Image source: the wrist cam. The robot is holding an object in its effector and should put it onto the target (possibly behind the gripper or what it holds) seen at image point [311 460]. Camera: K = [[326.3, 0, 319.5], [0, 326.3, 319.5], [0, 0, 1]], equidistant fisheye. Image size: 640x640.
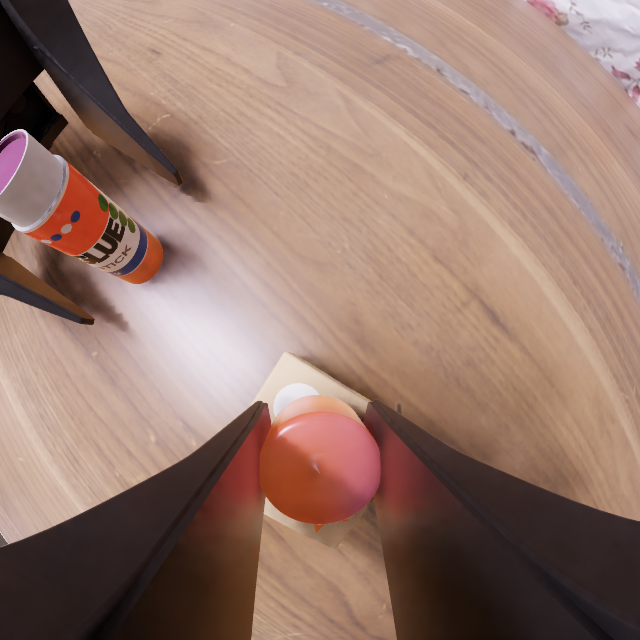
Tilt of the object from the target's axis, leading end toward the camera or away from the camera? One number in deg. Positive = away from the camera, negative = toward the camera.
-1.3
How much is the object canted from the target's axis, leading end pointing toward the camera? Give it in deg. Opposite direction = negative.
1.3
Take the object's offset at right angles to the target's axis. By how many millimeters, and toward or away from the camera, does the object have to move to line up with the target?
7.4 mm away from the camera.
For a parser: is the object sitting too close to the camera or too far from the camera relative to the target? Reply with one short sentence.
It is too close to the camera.
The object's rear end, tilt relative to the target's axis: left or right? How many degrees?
0.1° left
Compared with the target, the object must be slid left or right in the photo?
Left
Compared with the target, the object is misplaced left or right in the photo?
Right
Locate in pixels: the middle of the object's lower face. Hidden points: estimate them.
(317, 441)
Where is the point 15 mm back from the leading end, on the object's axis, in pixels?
(318, 458)
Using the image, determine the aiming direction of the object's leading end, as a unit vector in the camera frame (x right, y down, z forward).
[-0.04, 0.09, 1.00]
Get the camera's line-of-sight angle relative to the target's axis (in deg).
18.3
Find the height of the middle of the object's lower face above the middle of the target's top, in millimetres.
4.6
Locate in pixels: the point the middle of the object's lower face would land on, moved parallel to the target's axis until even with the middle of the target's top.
(316, 437)
